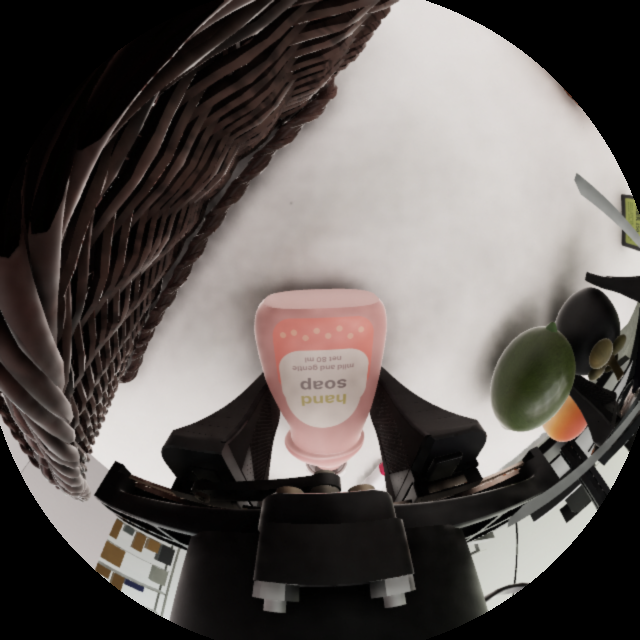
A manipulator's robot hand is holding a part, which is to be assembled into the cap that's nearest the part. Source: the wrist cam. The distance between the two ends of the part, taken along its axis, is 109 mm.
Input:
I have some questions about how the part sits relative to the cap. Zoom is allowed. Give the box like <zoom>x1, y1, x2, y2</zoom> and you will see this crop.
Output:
<zoom>270, 370, 390, 490</zoom>
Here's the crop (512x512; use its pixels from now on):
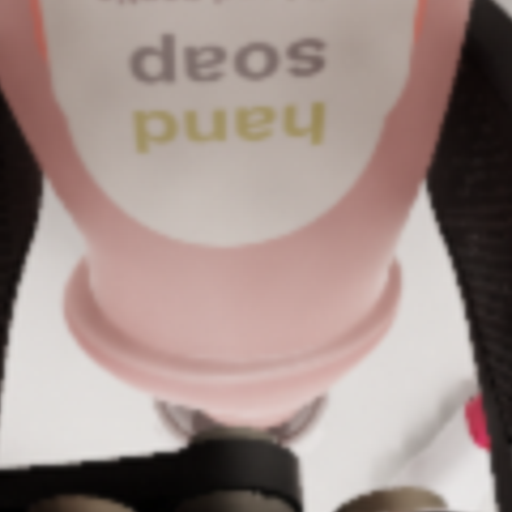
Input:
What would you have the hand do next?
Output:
Shift the part 1.6 mm left. Then guide it straight in.
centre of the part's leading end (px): (251,379)
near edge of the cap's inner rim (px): (240,447)
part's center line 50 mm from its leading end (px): (253,159)
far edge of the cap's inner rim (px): (240,325)
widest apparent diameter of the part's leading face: 122 px
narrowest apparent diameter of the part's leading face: 96 px
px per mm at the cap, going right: 6.3
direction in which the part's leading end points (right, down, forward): [0.02, 0.92, 0.38]
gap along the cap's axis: 3.4 mm
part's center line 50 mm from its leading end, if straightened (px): (252,155)
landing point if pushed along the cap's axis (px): (250,390)
